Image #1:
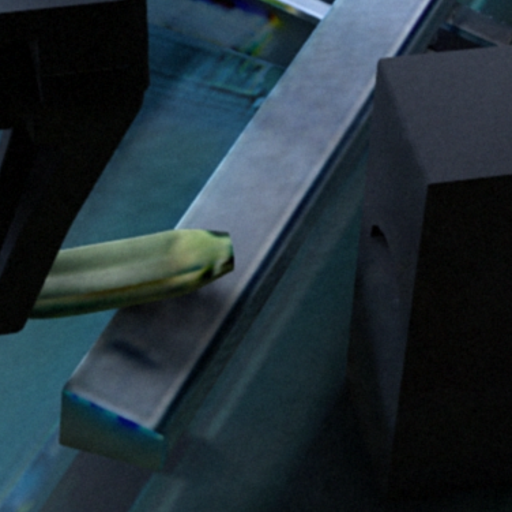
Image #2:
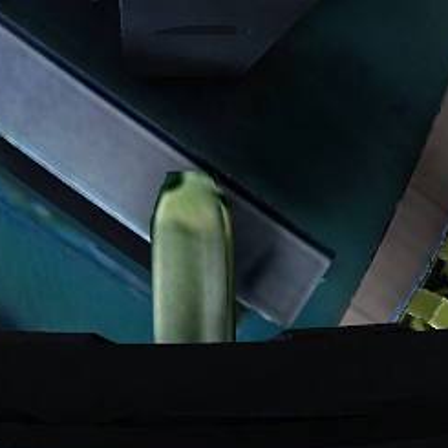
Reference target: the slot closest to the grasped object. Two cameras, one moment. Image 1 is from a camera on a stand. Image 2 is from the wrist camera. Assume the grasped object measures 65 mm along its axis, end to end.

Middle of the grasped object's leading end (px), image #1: (232, 247)
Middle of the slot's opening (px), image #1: (385, 257)
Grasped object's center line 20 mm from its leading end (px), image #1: (143, 264)
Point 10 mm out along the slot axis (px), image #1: (342, 262)
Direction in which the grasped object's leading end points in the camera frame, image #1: [0.97, -0.20, 0.12]
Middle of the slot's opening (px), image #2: (204, 30)
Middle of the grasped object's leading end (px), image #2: (191, 170)
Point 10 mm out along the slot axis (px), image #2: (205, 69)
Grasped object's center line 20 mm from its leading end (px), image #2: (192, 255)
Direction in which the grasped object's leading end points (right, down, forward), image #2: [0.00, -1.00, -0.08]
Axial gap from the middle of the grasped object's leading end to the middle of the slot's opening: 34 mm
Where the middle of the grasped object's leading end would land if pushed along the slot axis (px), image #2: (189, 24)
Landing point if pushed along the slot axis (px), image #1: (382, 228)

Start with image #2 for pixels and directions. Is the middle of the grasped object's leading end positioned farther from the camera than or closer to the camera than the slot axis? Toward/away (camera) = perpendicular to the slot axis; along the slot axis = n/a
Closer

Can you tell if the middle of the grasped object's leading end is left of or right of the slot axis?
Left

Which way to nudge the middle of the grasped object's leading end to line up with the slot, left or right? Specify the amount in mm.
4 mm right

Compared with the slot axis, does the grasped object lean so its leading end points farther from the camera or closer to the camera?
Closer

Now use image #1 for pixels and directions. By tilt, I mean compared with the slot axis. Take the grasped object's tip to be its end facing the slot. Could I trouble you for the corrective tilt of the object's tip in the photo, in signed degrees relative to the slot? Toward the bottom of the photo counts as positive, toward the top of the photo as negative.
+4°

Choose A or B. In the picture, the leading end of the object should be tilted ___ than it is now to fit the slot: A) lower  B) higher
A

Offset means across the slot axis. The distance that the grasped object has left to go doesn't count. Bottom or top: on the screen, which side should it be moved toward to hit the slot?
bottom

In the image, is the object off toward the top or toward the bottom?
Top
